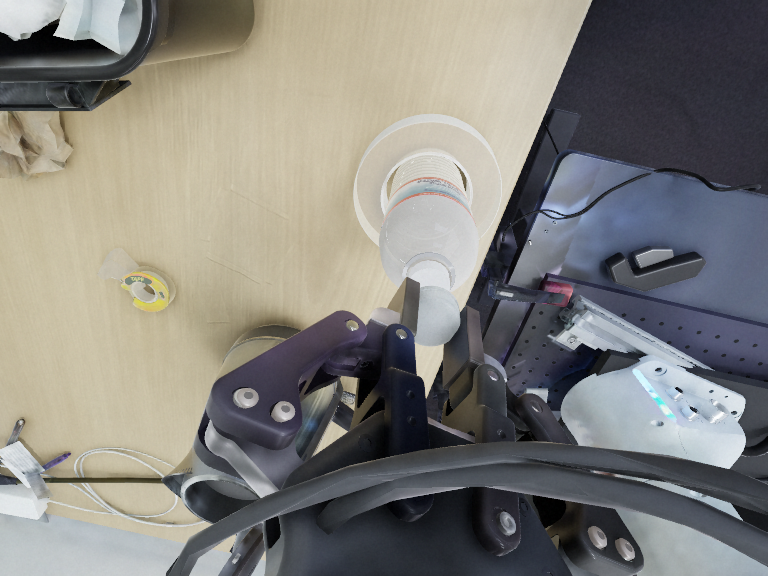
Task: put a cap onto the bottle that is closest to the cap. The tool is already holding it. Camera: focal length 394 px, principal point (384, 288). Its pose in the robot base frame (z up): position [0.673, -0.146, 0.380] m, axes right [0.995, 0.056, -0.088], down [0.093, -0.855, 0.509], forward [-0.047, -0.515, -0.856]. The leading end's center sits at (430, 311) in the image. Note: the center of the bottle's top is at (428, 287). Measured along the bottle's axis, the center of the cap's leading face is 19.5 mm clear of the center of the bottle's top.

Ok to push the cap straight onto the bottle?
No. Tilt the cap's back end 3° away from the viewer, pivoting on its leading end. Shift the cap 2.1 mm toward the viewer. Then push it straight on.
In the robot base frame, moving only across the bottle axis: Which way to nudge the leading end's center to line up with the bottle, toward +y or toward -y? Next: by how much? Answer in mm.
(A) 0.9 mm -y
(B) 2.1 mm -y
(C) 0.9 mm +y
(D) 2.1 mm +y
D
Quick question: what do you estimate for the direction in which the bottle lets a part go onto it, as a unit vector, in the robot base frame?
[0.00, 0.00, -1.00]
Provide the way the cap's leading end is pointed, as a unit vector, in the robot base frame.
[-0.02, -0.06, -1.00]
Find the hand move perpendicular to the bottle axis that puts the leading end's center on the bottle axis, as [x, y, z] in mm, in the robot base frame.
[-0.6, 2.1, 0.0]
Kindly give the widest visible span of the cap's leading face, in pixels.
58 px
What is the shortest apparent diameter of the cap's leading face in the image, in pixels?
49 px
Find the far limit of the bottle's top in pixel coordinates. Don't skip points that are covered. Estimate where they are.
(429, 304)
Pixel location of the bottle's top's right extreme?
(450, 286)
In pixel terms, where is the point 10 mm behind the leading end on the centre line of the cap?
(430, 322)
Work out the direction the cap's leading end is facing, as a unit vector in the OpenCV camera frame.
[0.07, -0.46, 0.88]
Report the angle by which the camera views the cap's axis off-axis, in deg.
31°
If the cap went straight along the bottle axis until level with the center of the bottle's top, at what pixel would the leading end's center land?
(429, 290)
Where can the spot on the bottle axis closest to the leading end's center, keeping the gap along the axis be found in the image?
(429, 307)
